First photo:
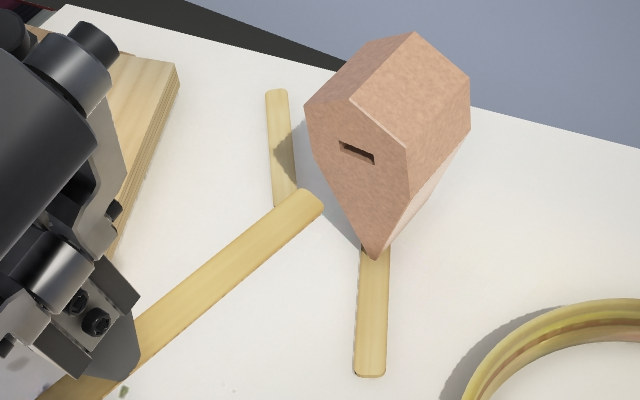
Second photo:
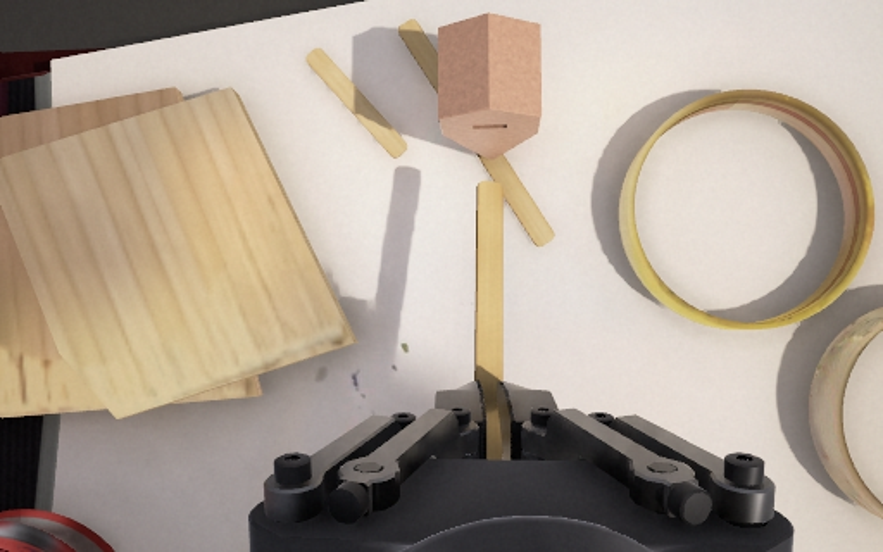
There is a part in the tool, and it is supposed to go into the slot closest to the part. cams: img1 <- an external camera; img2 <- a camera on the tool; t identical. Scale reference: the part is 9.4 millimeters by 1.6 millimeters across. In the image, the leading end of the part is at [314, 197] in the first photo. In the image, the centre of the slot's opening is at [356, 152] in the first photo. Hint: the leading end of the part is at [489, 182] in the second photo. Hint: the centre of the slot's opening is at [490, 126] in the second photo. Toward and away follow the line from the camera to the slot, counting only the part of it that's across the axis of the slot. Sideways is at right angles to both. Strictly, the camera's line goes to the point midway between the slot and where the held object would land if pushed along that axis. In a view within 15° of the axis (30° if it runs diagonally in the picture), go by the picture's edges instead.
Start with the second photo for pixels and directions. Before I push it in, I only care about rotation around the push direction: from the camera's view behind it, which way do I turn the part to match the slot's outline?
Counterclockwise
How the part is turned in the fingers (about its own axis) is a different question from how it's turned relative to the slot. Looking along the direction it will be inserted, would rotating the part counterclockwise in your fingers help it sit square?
Yes
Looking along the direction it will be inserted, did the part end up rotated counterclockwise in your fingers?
No
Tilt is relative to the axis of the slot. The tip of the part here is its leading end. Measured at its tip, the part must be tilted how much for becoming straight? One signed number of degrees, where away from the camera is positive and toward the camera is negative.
-10°
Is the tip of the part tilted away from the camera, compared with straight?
Yes
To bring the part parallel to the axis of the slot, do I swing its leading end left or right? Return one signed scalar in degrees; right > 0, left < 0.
-1
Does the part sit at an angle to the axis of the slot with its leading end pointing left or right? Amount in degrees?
right, 1 degree
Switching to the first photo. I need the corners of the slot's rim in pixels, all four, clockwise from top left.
[338, 140], [373, 154], [374, 165], [340, 151]
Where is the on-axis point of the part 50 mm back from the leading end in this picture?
[187, 301]
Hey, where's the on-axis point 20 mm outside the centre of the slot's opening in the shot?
[314, 198]
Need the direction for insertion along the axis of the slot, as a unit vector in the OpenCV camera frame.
[0.59, -0.64, 0.49]
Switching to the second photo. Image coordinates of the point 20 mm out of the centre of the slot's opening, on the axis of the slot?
[490, 182]
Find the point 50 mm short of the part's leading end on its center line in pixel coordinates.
[489, 321]
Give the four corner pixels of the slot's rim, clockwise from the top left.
[472, 125], [507, 124], [507, 128], [473, 128]
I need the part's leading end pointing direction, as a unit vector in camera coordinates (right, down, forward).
[0.02, -0.97, 0.26]
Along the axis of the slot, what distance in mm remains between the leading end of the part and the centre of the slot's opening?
20.0 mm
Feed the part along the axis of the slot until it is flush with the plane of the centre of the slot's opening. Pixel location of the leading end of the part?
[489, 126]
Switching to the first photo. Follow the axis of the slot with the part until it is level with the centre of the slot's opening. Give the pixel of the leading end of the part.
[356, 152]
